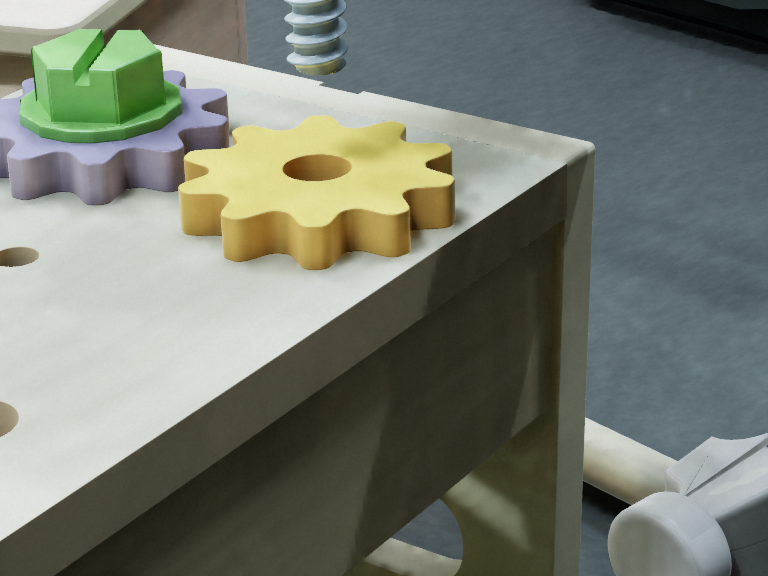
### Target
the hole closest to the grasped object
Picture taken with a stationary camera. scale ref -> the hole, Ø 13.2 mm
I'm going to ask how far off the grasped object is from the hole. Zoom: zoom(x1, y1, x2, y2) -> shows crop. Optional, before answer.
zoom(150, 0, 410, 260)
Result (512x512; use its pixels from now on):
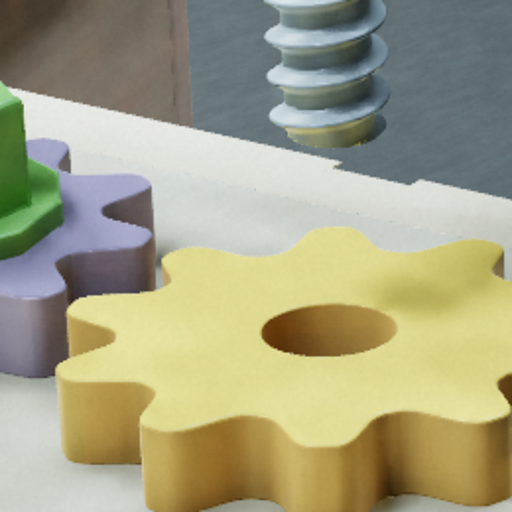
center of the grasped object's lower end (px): (330, 131)
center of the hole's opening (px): (329, 329)
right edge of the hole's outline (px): (397, 326)
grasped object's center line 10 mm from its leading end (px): (325, 32)
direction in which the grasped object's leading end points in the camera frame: [0.03, 0.89, 0.45]
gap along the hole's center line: 20.0 mm
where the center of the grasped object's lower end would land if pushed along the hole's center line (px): (338, 322)

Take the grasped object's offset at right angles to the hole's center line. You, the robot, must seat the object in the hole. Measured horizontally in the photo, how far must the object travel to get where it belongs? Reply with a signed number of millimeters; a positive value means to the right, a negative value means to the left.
-1.0 mm

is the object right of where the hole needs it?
yes

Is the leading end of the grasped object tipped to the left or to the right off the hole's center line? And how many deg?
0 degrees

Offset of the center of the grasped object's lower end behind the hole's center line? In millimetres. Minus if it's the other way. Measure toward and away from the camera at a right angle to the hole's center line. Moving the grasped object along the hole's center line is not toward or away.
1.4
